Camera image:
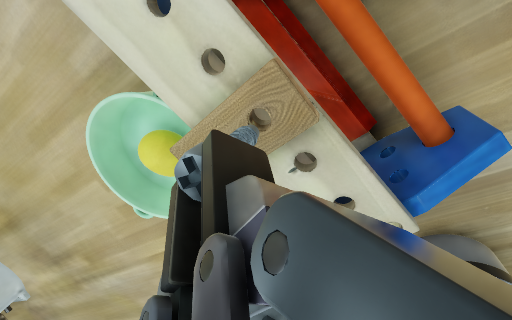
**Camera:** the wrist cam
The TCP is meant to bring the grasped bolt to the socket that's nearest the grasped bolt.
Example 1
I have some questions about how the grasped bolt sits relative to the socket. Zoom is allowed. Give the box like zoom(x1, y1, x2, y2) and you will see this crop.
zoom(210, 70, 310, 170)
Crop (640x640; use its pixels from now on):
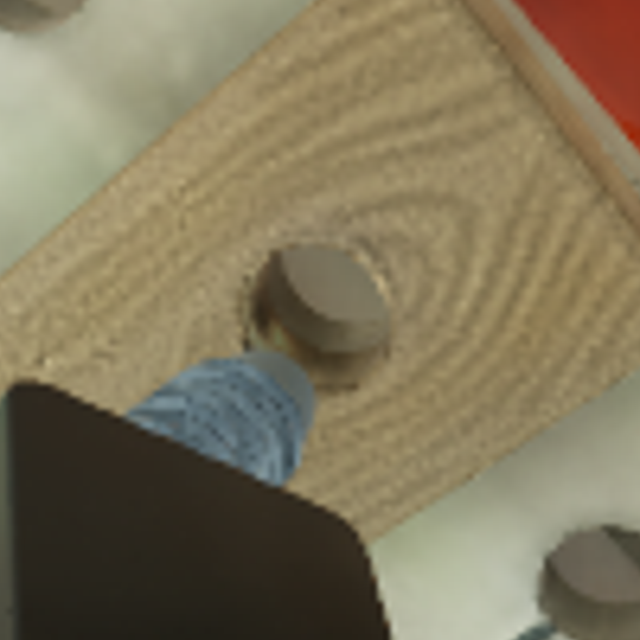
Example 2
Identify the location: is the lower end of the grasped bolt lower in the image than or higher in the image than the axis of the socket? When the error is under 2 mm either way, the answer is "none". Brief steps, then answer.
Leading end at [267, 399], socket at [314, 321]
Gap along the axis ≈ 17.4 mm
Pushed straight in, it lands at [315, 322]
Its miss has a component of 0.8 px down in the image
Scale that way ≈ 10.93 px/mm
Offset = 0.8 / 10.93 = 0.1 mm
Answer: none
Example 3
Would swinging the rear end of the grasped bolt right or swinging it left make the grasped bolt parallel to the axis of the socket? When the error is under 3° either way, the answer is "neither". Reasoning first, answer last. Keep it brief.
Leading end at [267, 399]
10 mm back along its center line: [222, 438]
If it were straight, that would be at [234, 452]
The difference has a component of 12.7 px left
At about 13.4 px/mm, that's 12.7 / 13.4 = 0.9 mm
Its rear end leans asin(0.9 / 10) = 5° that way, so its leading end points right
Answer: Right
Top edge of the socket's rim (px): [314, 246]
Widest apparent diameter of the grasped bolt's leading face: 109 px
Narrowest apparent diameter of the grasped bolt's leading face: 97 px
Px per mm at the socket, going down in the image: 10.9
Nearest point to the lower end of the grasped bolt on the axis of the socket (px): [265, 398]
